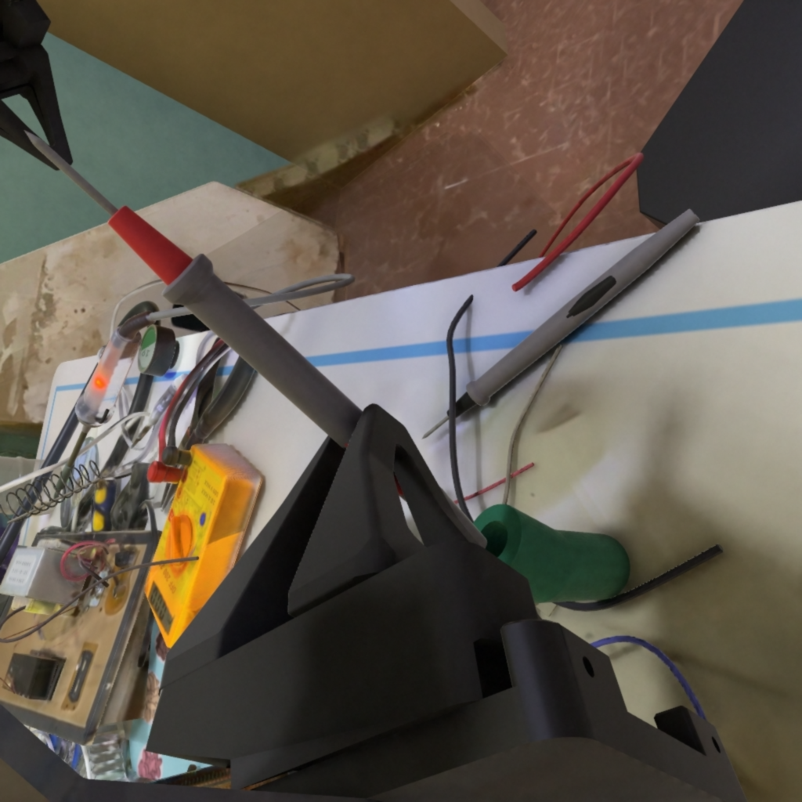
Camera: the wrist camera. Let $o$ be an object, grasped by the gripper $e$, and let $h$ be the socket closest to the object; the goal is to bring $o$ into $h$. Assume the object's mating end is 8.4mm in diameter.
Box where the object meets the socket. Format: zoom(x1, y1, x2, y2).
zoom(440, 510, 550, 620)
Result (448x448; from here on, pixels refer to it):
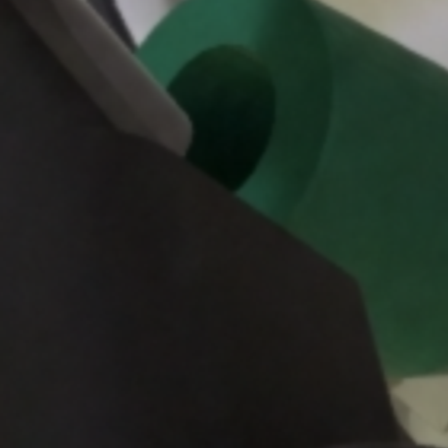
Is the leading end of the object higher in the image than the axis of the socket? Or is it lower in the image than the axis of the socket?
Lower
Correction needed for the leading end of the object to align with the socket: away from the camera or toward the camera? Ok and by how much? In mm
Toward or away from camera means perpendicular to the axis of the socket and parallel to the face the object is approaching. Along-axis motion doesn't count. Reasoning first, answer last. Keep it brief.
Leading end at (162, 146), socket at (210, 125)
Gap along the axis ≈ 7.4 mm
Pushed straight in, it lands at (228, 177)
Its miss has a component of 36.8 px toward the camera
Scale that way ≈ 8.46 px/mm
Offset = 36.8 / 8.46 = 4.3 mm
Answer: Away, 4.3 mm
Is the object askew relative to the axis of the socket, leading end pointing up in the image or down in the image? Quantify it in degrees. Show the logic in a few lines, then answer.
Leading end at (162, 146)
10 mm back along its center line: (87, 78)
If it were straight, that would be at (71, 102)
The difference has a component of 29.3 px up in the image
At about 13.15 px/mm, that's 29.3 / 13.15 = 2.2 mm
Its back end leans asin(2.2 / 10) = 13° that way, so its leading end points down in the image
Answer: Down, 13 deg
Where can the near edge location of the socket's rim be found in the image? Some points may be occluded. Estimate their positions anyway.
(265, 151)
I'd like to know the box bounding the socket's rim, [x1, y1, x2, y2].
[149, 44, 275, 209]
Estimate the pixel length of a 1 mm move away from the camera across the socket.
8.3
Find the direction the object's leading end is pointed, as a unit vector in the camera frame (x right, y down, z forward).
[0.63, 0.63, 0.45]
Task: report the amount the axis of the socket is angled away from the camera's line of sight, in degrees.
49 deg
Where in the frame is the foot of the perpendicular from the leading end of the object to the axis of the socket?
(146, 94)
